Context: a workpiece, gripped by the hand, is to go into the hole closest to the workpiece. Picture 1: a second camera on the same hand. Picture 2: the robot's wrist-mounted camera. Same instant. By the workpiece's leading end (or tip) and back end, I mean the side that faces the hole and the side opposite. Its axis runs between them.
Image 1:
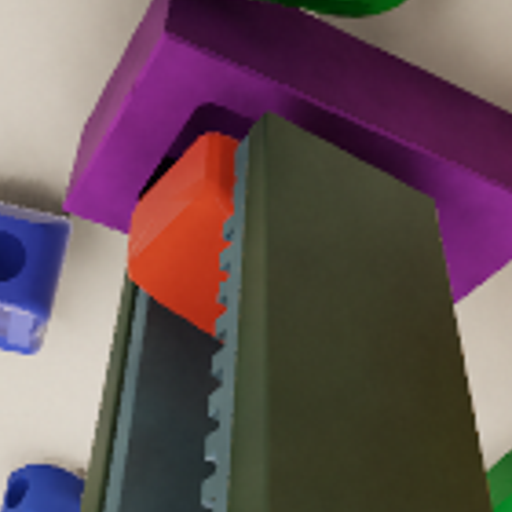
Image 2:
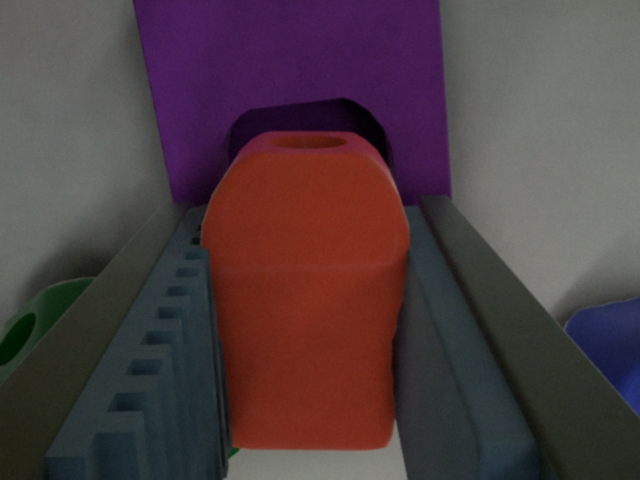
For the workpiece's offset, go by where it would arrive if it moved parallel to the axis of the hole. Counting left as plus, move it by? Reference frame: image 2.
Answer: -0.7 mm

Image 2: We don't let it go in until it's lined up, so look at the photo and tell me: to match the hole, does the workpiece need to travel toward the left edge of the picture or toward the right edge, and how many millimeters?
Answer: Toward the right edge, 0.7 mm

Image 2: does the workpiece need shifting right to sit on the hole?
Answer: yes

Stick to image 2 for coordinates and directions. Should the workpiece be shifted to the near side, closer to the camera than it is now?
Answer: Yes

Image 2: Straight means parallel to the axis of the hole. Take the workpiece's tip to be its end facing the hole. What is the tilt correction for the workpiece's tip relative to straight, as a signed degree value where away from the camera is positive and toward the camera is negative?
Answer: -2°

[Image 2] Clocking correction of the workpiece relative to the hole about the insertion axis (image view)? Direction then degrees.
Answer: CCW 7 deg
